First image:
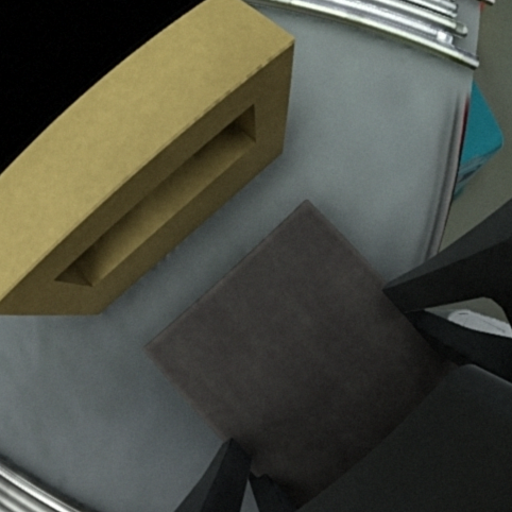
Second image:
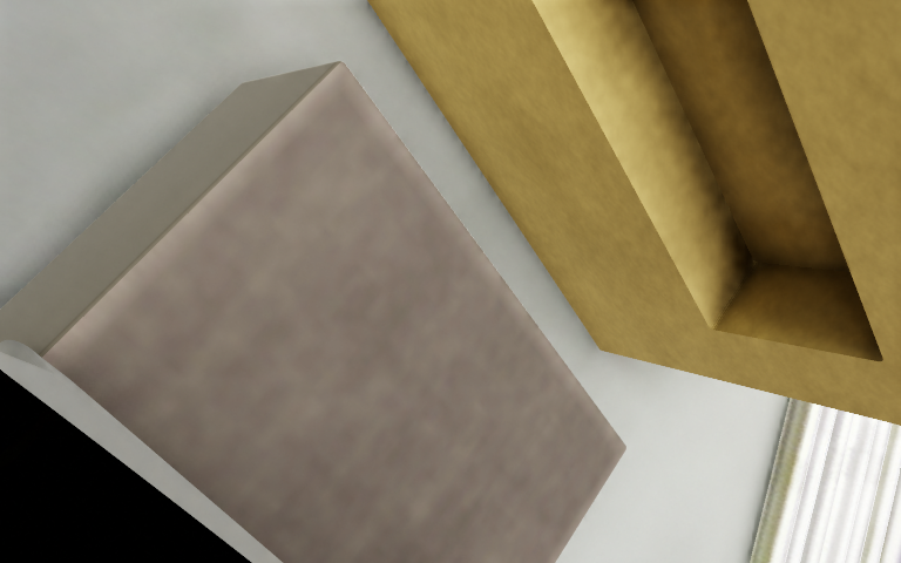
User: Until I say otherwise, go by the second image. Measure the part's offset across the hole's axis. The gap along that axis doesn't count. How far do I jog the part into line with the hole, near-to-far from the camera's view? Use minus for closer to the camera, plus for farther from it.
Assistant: -19.6 mm
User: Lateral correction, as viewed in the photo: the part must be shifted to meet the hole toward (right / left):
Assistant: Right
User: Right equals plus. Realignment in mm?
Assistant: 15.3 mm
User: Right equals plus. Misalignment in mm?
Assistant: -15.3 mm
